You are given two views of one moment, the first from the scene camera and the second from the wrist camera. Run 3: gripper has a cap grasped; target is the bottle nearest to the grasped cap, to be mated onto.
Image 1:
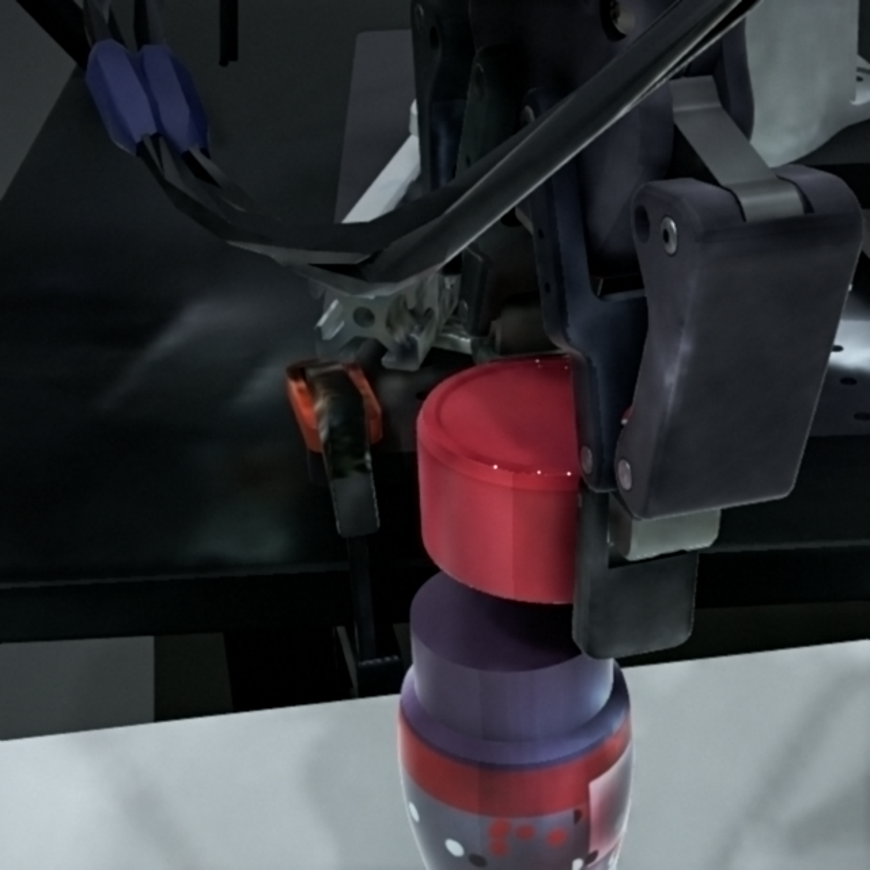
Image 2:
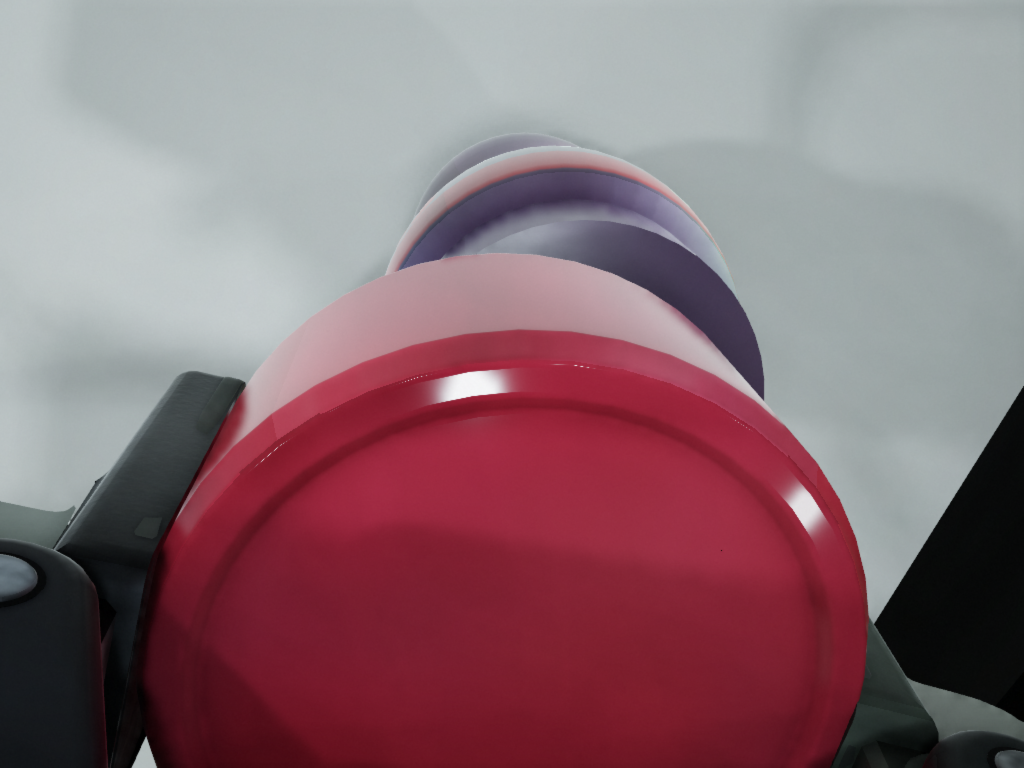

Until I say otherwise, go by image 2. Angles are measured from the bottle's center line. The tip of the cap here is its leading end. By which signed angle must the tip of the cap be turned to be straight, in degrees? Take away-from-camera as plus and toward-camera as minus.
+3°
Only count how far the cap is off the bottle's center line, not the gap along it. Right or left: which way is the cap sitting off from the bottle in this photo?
left
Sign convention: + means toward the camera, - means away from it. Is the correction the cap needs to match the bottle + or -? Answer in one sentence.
The correction is +.
